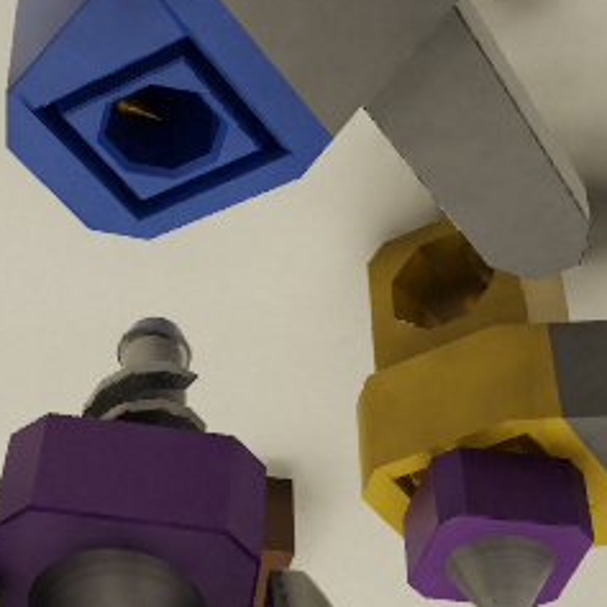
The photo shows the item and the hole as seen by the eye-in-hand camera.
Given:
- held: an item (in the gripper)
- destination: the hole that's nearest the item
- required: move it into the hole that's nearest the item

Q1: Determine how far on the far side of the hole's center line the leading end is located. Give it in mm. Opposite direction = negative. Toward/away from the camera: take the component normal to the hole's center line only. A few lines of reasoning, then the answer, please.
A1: Leading end at (156, 336), hole at (162, 132)
Gap along the axis ≈ 30.8 mm
Pushed straight in, it lands at (164, 112)
Its miss has a component of 20.7 px toward the camera
Scale that way ≈ 6.77 px/mm
Offset = 20.7 / 6.77 = 3.1 mm
Answer: -3.1

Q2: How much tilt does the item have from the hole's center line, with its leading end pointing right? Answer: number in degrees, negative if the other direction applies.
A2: 4

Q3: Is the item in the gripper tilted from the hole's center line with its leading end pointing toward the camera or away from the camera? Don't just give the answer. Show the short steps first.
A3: If it were straight, the item would be seen about 51° from end-on
It's seen about 40° from end-on
Its tail end leans 51 - 40 = 11° toward the camera, so its leading end points away from the camera
Answer: away
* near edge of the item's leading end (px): (157, 310)
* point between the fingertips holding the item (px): (120, 539)
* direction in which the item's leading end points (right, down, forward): [0.08, -0.61, 0.79]
